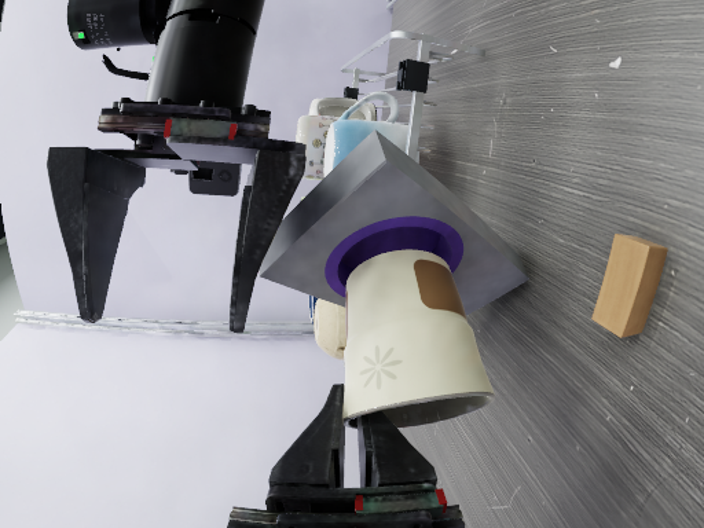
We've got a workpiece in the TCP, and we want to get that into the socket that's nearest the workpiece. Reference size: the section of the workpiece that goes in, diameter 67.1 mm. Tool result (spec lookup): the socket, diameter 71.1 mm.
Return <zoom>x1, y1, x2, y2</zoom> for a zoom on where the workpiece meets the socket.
<zoom>210, 140, 520, 450</zoom>
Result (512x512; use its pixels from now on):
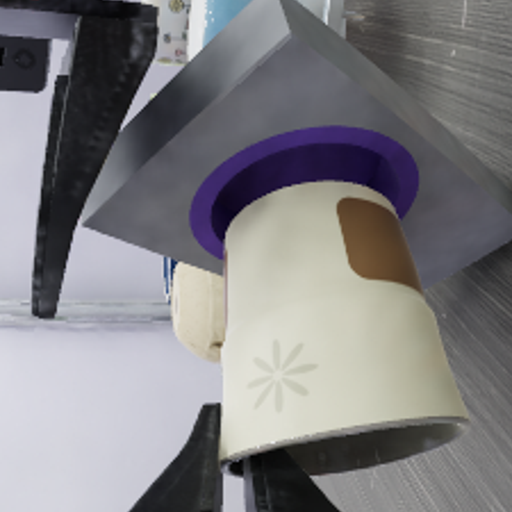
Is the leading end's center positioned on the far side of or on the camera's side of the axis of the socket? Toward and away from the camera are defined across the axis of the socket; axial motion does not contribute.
far side
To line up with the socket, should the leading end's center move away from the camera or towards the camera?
towards
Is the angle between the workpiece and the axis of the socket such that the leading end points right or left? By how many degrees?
right, 4°
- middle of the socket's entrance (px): [307, 209]
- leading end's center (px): [312, 231]
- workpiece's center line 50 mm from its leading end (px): [331, 357]
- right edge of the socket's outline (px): [399, 185]
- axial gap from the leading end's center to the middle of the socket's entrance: 5.9 mm
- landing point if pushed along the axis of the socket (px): [309, 218]
